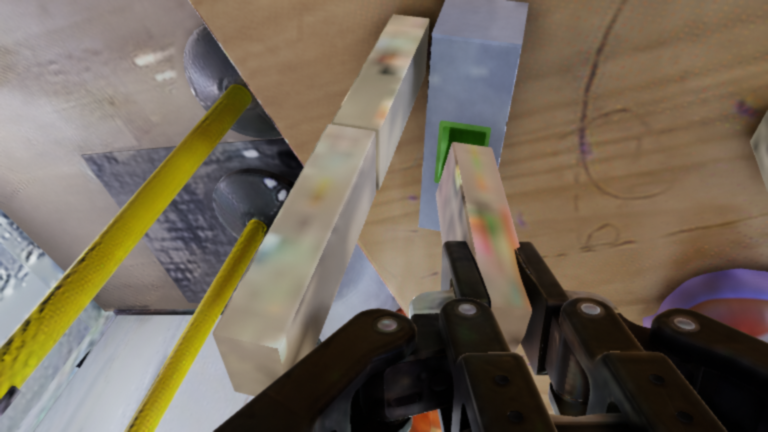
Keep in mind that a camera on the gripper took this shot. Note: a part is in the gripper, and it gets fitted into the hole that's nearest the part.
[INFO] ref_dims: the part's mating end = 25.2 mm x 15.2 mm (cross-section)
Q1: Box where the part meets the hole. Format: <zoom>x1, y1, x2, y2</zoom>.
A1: <zoom>310, 10, 580, 280</zoom>
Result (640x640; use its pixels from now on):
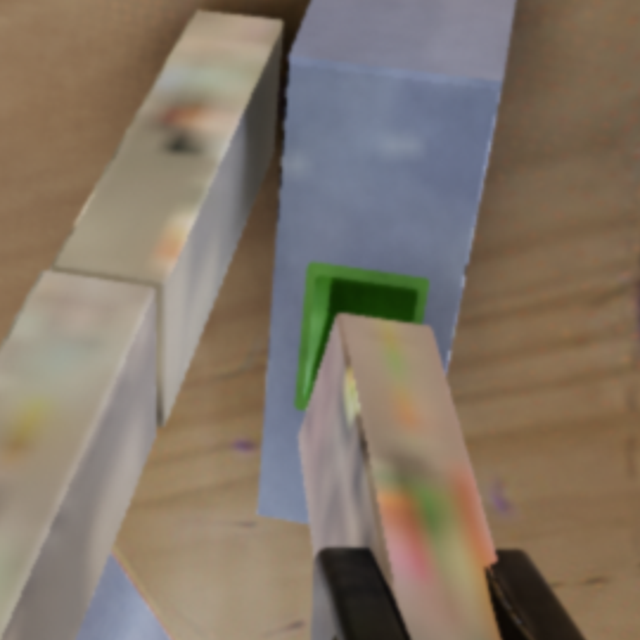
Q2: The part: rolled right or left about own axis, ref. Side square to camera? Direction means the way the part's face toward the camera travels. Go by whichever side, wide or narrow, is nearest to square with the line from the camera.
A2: Right
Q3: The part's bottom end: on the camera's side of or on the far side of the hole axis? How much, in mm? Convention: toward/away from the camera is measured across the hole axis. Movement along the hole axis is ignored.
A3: 2 mm to the camera's side
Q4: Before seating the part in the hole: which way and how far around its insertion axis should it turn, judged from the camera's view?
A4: counterclockwise 9.6°
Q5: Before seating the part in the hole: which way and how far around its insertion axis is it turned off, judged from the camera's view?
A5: clockwise 9.6°
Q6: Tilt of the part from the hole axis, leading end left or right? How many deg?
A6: 14.1° left
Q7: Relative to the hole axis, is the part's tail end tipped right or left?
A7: Right
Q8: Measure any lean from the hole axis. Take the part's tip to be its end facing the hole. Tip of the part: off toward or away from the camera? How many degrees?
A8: Away, 4.6°
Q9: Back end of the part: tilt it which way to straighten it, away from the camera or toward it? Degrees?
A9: Away from the camera, 4.6°
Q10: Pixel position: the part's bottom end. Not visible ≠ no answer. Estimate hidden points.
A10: x=362, y=382
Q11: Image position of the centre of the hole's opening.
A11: x=358, y=347
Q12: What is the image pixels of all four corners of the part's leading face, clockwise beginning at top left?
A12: x=336, y=310, x=432, y=324, x=386, y=449, x=296, y=437
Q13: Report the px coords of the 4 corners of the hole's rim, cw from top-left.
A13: x=315, y=274, x=418, y=289, x=397, y=415, x=303, y=400
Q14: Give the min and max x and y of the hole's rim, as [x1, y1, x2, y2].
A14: [303, 274, 418, 415]
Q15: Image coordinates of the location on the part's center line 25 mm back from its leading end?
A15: x=381, y=488
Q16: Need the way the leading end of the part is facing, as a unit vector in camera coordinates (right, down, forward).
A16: [0.00, -0.66, 0.75]
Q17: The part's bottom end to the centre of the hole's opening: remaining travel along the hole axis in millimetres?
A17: 11 mm
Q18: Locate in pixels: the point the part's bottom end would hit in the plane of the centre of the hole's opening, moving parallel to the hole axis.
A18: x=372, y=339
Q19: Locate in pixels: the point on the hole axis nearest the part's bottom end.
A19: x=347, y=391
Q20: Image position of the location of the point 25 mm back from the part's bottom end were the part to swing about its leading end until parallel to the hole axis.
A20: x=336, y=492
